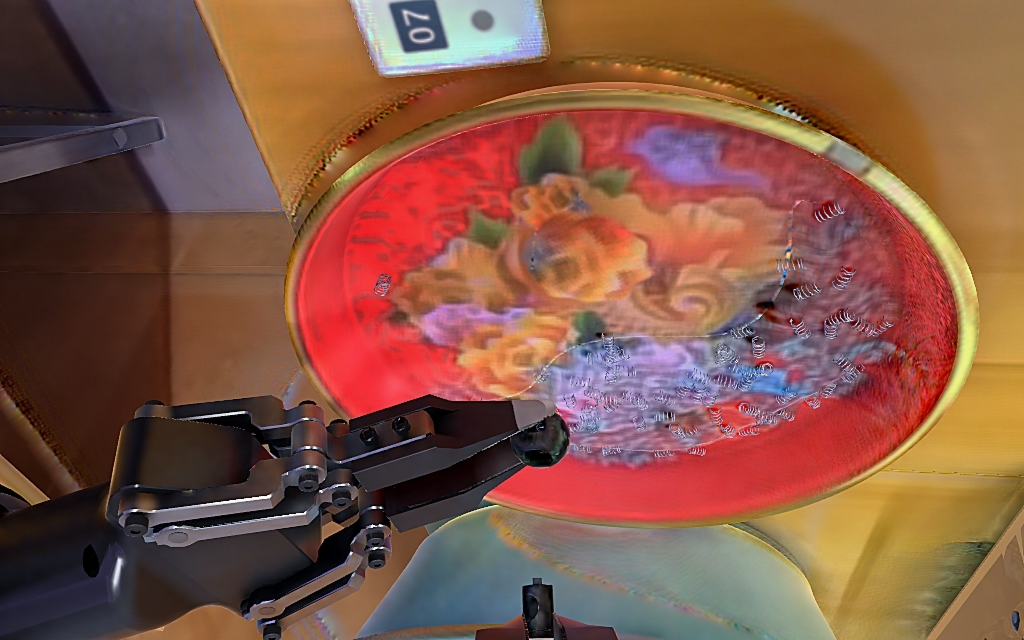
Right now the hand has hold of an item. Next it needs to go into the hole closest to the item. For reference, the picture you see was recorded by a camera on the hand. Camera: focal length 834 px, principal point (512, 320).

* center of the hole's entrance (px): (537, 457)
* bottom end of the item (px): (537, 578)
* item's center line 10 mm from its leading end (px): (538, 617)
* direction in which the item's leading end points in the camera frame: [-0.03, -0.90, 0.43]
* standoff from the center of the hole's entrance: 37.9 mm
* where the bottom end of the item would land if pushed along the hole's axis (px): (550, 455)
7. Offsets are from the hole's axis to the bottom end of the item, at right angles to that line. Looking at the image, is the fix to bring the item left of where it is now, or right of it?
The fix is to bring it left.
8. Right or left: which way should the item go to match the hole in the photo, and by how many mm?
Left, 3.7 mm
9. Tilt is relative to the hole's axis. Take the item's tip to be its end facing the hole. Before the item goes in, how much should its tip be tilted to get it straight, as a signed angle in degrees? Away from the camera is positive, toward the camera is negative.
+14.4°
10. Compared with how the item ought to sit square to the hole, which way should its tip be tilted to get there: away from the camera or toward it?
Away from the camera
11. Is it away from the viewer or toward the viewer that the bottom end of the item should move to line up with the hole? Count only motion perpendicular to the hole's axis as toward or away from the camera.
away
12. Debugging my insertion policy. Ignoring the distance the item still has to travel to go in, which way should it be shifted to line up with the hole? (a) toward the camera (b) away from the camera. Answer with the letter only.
b
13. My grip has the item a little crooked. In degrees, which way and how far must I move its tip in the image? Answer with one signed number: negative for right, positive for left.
-8.8°
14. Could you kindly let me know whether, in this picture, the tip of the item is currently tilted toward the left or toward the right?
The tip is tilted toward the left.
